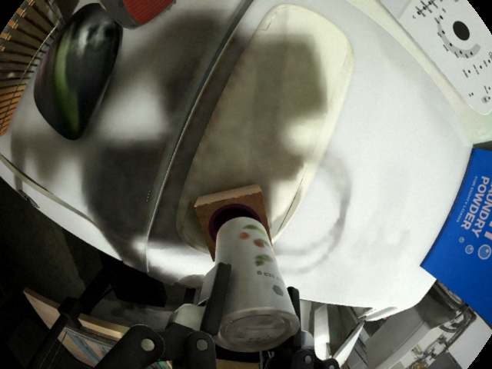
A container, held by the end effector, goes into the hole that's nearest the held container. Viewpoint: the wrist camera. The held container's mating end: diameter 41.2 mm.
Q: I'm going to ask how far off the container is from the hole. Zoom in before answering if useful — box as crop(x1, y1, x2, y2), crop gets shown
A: crop(120, 139, 350, 369)
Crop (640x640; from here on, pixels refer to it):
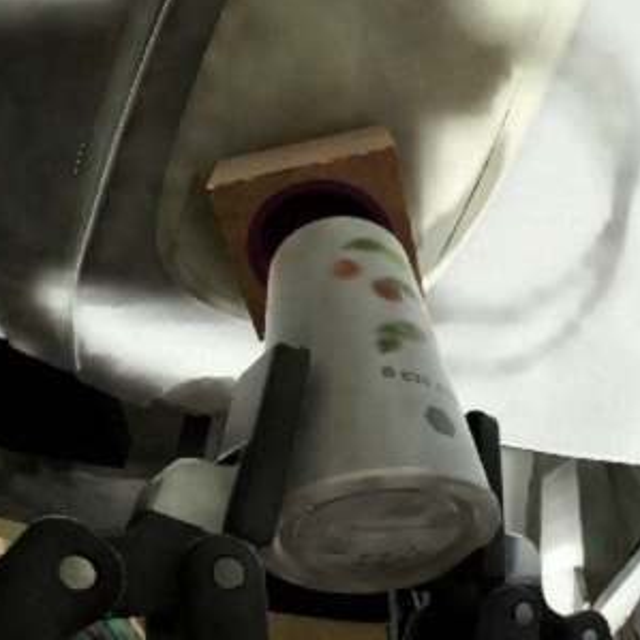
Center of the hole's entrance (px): [320, 248]
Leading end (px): [339, 279]
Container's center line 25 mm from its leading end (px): [347, 331]
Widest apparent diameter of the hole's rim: 126 px
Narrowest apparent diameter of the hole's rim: 111 px
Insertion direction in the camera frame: [-0.07, -0.25, 0.97]
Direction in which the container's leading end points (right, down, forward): [-0.09, -0.29, 0.95]
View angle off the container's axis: 33°
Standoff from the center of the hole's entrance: 30.4 mm
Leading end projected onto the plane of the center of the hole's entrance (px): [335, 234]
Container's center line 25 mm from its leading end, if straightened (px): [345, 328]
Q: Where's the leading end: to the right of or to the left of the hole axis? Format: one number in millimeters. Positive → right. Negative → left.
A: 5.4
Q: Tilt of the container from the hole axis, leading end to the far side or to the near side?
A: Near side
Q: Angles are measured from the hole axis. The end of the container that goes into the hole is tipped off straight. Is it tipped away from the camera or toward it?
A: toward
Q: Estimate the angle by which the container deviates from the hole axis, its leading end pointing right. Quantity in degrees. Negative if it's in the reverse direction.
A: -1
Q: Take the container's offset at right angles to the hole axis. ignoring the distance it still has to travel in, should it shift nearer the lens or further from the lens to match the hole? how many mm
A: further from the lens, 4.9 mm
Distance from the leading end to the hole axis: 7.3 mm
